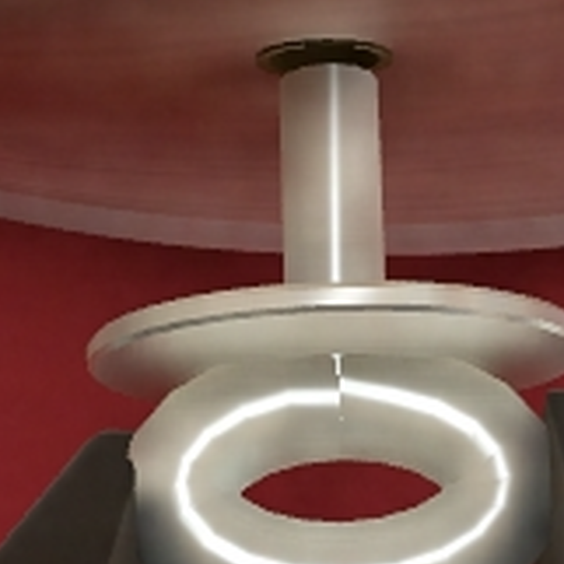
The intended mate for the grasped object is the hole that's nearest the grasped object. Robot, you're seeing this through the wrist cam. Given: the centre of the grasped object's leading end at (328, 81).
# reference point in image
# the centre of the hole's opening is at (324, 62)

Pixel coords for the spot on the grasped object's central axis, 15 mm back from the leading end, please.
(336, 338)

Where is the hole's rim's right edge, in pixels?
(379, 61)

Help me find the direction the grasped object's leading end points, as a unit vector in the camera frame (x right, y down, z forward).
[-0.04, -0.96, 0.28]

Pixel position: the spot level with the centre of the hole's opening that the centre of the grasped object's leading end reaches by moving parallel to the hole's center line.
(327, 62)

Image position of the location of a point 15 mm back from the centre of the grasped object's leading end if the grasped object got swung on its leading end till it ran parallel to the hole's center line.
(333, 343)

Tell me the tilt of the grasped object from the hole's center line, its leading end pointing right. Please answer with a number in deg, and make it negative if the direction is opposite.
-1

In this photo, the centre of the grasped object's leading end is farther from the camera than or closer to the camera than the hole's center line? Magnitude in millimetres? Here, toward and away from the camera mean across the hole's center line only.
0.1 mm closer

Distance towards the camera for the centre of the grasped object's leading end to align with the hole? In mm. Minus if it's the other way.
-0.1

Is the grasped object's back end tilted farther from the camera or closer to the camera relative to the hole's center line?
Closer

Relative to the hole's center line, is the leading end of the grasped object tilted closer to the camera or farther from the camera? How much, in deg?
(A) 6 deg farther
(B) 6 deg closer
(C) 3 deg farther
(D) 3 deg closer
A

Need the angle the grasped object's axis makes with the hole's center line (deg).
6
